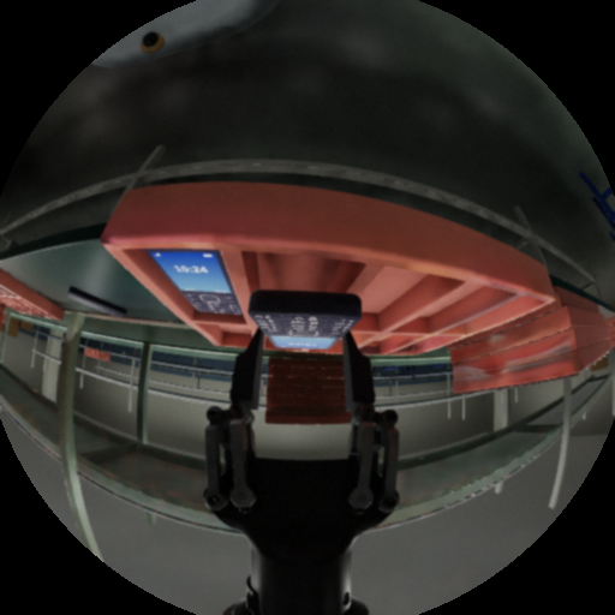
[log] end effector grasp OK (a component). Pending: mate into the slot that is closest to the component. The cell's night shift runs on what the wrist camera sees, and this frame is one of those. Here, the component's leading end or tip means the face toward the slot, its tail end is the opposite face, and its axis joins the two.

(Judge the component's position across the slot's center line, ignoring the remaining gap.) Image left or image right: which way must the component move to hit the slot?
Image left

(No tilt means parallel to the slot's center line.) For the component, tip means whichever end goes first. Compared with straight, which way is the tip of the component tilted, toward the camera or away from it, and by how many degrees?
Toward the camera, 2.7°
